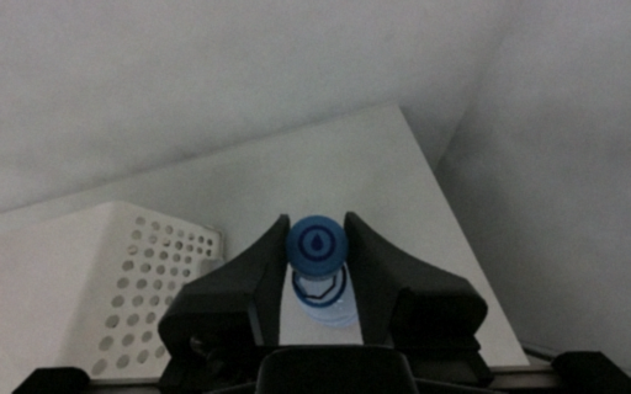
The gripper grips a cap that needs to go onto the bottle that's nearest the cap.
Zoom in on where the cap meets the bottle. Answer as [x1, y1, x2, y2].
[270, 200, 400, 330]
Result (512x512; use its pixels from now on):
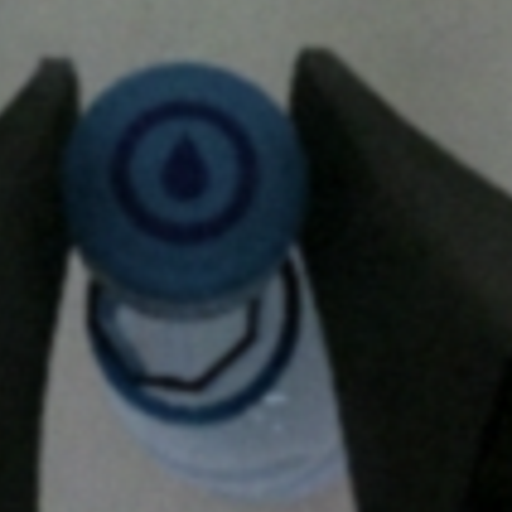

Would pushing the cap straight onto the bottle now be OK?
No. Tilt the cap's rear end 13 degrees left and 4 degrees down in the image, pivoting on its leading end. Move the cap 2.5 mm left and 11.1 mm down in the image. Then slide it straight on.

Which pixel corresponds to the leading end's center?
(183, 201)

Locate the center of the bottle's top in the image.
(172, 291)

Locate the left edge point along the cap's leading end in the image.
(69, 198)

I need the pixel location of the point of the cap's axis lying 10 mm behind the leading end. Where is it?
(184, 177)

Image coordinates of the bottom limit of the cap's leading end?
(183, 323)

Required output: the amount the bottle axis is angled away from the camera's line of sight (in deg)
14 degrees

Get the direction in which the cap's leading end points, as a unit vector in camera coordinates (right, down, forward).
[-0.01, 0.52, 0.85]

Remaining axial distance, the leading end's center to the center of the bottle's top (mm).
Can't tell exactly from nearly end-on: about 1 to 13 mm. A look from the side would settle it.

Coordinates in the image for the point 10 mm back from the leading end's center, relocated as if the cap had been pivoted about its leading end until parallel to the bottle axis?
(166, 184)

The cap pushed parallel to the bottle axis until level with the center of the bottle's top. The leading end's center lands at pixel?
(190, 207)
